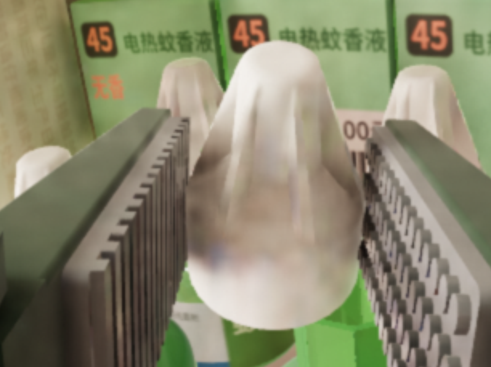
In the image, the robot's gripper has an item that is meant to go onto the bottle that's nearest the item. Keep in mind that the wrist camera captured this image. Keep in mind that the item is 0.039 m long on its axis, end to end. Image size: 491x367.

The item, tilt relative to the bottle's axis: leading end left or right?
left

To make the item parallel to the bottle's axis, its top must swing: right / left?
left

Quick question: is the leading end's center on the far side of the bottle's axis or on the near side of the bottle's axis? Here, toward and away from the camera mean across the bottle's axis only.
far side

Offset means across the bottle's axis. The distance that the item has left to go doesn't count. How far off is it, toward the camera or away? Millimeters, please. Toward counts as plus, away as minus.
-1.0 mm

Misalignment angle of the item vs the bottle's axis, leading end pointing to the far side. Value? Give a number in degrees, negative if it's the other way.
20

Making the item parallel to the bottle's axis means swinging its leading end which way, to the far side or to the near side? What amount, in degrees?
20 degrees to the near side
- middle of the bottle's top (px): (356, 292)
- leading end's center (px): (273, 262)
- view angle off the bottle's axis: 58 degrees
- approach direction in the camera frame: [0.10, 0.82, 0.56]
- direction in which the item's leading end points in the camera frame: [-0.03, 0.60, 0.80]
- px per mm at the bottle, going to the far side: 3.3
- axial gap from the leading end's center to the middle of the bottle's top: 6.6 mm
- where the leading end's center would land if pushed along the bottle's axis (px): (277, 296)
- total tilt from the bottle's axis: 21 degrees
